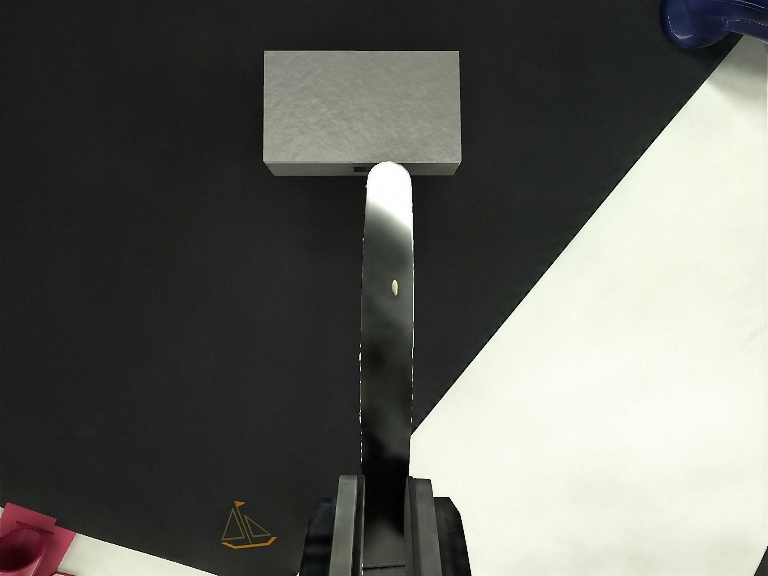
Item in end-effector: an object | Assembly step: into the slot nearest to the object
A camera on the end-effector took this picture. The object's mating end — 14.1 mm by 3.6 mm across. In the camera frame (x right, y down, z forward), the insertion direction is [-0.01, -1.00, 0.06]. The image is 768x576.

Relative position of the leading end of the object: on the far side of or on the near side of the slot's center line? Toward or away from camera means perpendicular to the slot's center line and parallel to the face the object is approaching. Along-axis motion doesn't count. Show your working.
Leading end at x=388, y=163, slot at x=378, y=169
Gap along the axis ≈ 1.2 mm
Pushed straight in, it lands at x=388, y=159
Its miss has a component of 10.1 px to the near side
Scale that way ≈ 1.28 px/mm
Offset = 10.1 / 1.28 = 7.9 mm
Final answer: Near side

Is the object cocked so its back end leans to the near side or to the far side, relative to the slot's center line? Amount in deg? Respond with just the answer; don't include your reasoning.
Far side, 6 degrees

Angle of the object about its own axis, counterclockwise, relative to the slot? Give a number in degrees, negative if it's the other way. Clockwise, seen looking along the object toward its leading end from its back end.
-6

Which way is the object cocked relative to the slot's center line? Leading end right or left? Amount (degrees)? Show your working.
Leading end at x=388, y=163
50 mm back along its center line: x=387, y=343
If it were straight, that would be at x=390, y=345
The difference has a component of 3.2 px left
At about 3.63 px/mm, that's 3.2 / 3.63 = 0.9 mm
Its back end leans asin(0.9 / 50) = 1° that way, so its leading end points right
Final answer: Right, 1 degree

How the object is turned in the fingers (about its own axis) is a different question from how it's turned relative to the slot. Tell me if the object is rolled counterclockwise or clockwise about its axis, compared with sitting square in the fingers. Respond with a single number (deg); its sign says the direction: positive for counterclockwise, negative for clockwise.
-7

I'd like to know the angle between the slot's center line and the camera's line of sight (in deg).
70 degrees

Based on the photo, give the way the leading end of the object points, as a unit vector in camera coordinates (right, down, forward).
[0.01, -1.00, -0.04]
